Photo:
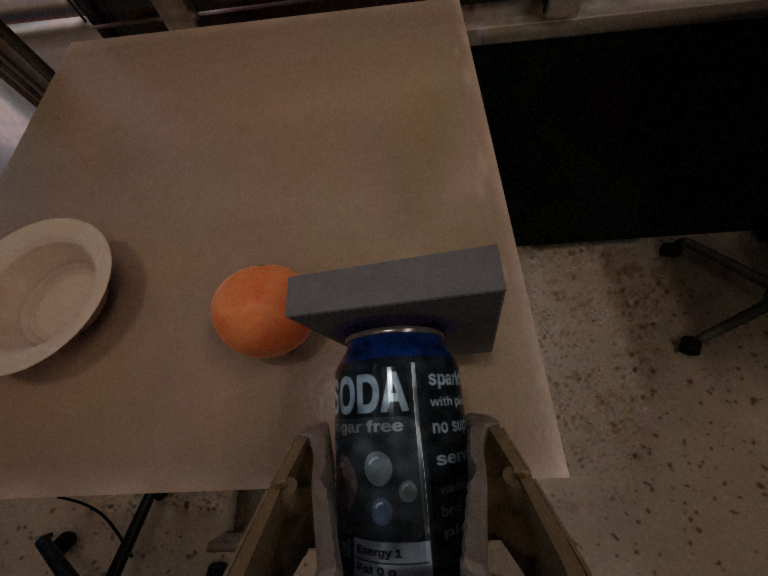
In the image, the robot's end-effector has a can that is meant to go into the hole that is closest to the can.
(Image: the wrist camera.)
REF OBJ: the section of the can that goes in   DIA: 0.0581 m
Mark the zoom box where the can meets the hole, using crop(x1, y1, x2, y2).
crop(170, 116, 630, 576)
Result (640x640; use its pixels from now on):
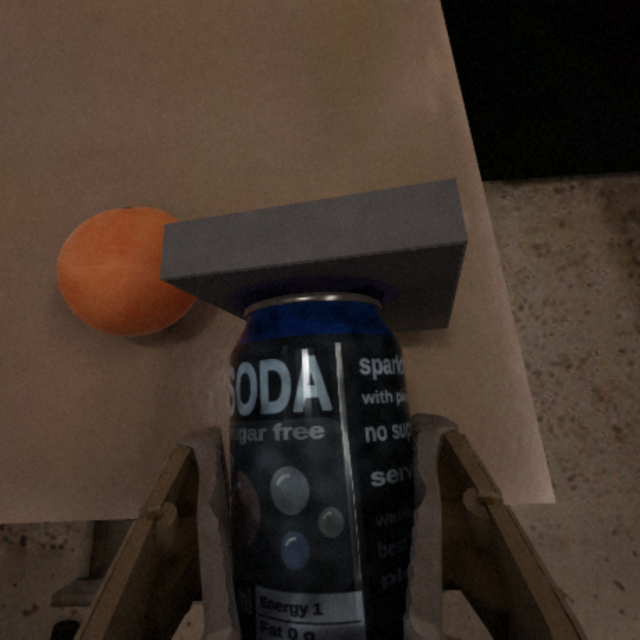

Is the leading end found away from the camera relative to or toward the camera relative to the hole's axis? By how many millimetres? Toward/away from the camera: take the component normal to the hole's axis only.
Hard to tell from this view: somewhere between 10.0 mm toward and 0.0 mm. I'd look again from closer, or from another side.

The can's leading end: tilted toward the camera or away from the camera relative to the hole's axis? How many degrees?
1 deg toward

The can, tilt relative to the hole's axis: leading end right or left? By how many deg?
1 deg left

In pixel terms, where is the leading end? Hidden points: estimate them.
(312, 308)

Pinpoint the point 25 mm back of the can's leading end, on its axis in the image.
(316, 373)

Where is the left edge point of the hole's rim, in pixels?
(241, 304)

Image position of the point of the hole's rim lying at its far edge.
(313, 315)

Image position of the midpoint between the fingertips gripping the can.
(321, 448)

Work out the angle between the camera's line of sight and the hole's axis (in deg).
76

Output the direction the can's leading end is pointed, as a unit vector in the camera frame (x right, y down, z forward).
[-0.05, -0.93, 0.36]

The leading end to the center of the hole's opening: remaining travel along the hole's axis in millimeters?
4.4 mm

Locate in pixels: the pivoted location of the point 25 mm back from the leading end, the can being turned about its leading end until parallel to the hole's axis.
(315, 373)

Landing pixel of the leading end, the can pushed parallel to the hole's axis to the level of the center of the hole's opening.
(311, 297)
